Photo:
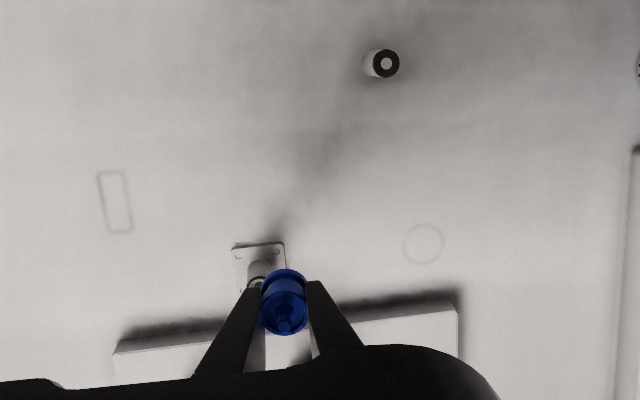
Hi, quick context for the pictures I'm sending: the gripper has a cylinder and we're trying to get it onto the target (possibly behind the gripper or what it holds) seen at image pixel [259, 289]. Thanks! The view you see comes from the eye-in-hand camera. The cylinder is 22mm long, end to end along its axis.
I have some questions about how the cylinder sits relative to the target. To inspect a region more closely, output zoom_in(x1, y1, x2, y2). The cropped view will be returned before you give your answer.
zoom_in(200, 190, 350, 340)
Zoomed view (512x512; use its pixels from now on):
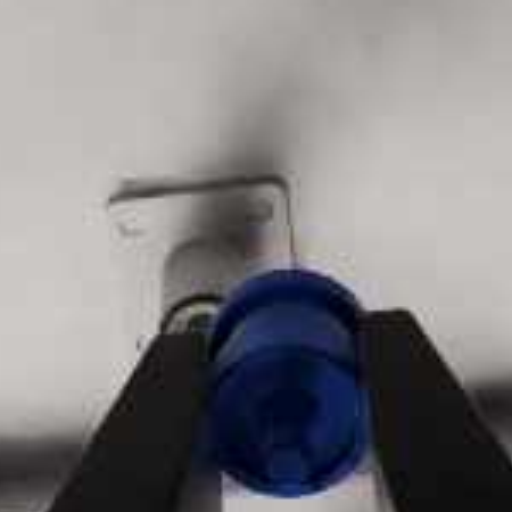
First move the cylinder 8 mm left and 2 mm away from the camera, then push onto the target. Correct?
Not yet. Swing the cylinder's rear end 3° right, pivoting on its leading end. Then make that move, and guide it straight on.
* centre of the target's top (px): (204, 340)
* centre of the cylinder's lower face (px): (291, 344)
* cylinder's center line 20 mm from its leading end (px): (287, 454)
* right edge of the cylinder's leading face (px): (375, 340)
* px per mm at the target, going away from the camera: 10.3
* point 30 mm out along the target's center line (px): (203, 507)
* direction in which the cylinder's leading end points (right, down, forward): [-0.05, -0.25, 0.97]
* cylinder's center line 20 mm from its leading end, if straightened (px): (303, 454)
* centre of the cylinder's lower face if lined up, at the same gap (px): (204, 371)
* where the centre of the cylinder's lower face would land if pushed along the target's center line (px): (287, 314)
